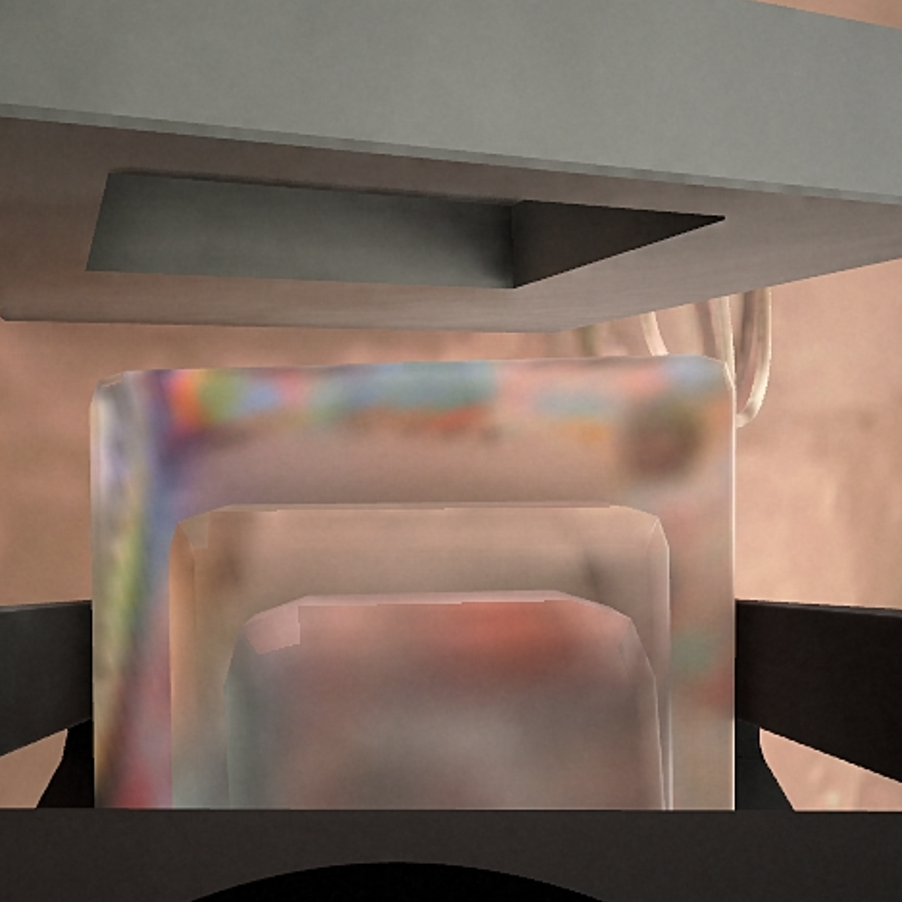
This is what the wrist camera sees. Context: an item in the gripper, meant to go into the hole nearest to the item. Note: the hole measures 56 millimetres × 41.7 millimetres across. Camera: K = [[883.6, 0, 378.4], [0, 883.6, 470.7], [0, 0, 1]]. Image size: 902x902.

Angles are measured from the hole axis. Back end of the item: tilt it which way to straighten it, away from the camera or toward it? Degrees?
Away from the camera, 2.0°

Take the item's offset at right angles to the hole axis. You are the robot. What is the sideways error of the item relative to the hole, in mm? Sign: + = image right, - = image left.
+3 mm
